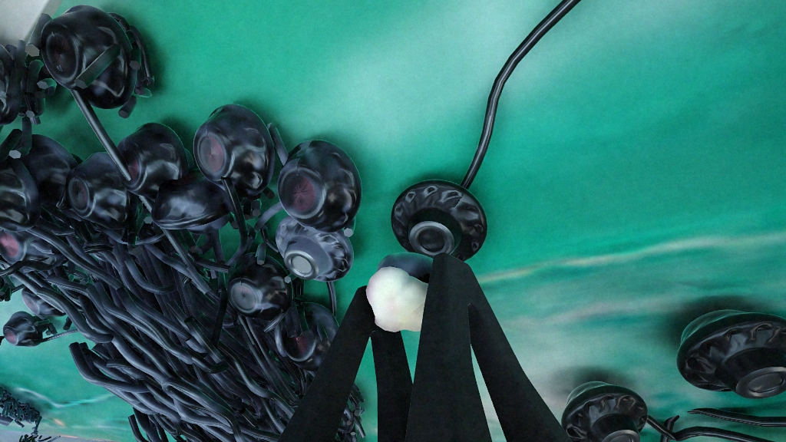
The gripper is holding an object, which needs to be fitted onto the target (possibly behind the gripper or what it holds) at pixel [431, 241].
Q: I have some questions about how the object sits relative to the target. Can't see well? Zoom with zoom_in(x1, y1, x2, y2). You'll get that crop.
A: zoom_in(340, 190, 490, 340)
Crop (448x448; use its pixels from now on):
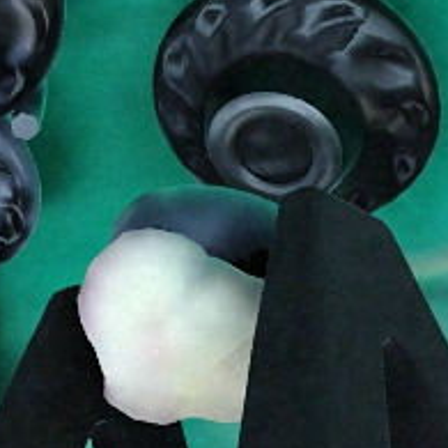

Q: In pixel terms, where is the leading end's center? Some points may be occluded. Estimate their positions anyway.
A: (220, 258)

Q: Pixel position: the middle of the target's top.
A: (272, 153)

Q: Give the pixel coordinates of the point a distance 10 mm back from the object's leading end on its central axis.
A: (203, 334)

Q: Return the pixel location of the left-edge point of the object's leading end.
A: (113, 227)

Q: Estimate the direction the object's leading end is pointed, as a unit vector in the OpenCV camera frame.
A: [0.22, -0.69, 0.68]

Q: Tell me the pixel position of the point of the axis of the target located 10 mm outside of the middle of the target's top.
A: (255, 199)

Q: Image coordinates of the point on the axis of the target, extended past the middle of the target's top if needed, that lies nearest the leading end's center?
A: (230, 267)

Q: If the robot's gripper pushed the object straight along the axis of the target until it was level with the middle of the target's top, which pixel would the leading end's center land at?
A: (265, 144)

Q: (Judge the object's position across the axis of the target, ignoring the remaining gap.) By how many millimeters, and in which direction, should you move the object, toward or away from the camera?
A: 0.9 mm away from the camera

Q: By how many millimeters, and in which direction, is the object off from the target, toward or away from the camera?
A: 0.9 mm toward the camera

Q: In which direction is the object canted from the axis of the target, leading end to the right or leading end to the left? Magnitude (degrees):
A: left, 7°

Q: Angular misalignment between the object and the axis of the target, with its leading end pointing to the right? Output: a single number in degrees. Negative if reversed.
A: -7

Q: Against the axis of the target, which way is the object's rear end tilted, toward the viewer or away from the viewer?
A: away

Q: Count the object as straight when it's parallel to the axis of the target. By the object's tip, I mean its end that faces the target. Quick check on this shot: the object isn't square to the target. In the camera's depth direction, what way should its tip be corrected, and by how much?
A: Away from the camera, 12°

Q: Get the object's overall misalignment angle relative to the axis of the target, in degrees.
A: 14°
